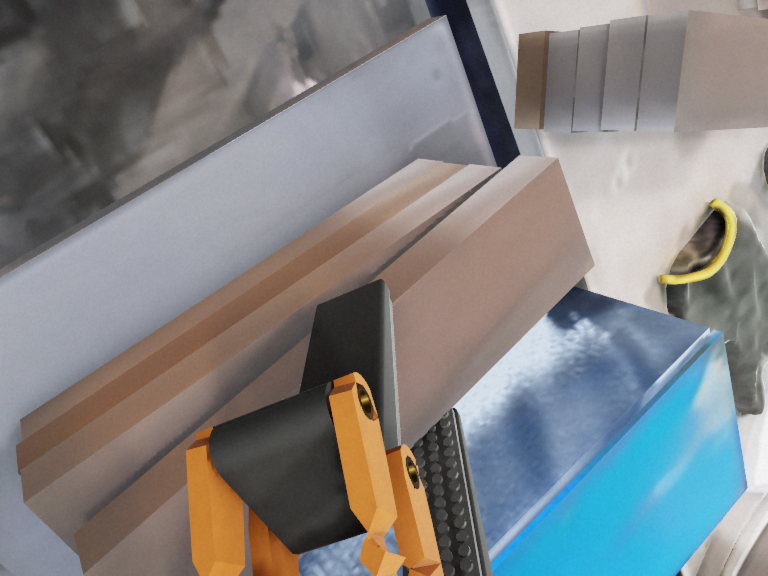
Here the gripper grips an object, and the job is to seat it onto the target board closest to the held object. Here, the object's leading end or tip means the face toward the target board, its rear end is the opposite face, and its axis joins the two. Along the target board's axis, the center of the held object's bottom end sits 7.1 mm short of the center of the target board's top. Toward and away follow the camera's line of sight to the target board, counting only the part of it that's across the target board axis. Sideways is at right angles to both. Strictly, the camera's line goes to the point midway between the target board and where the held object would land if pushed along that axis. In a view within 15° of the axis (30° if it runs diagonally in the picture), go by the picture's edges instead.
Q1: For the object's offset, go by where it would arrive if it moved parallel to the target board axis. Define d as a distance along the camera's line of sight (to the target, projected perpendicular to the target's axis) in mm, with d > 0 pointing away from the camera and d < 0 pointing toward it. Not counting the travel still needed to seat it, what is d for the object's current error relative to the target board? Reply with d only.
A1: 6

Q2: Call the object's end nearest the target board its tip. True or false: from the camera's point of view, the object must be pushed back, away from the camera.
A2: False

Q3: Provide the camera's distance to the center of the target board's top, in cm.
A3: 19.9 cm

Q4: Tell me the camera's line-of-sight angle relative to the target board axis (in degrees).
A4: 35

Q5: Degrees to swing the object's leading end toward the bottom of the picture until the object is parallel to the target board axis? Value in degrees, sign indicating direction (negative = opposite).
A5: -1

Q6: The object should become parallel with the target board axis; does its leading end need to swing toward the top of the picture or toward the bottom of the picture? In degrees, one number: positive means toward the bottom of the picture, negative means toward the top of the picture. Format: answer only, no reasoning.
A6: -1

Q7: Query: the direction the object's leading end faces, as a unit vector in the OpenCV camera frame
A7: [-0.54, -0.22, 0.81]

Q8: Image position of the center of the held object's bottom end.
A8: (363, 368)

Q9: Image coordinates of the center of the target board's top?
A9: (330, 363)

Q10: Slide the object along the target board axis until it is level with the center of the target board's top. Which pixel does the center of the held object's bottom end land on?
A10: (352, 360)

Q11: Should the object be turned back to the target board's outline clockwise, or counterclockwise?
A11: clockwise

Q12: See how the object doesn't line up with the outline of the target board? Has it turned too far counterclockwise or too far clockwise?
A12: counterclockwise

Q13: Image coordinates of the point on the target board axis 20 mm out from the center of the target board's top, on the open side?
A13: (361, 386)

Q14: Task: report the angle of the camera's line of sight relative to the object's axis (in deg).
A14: 37
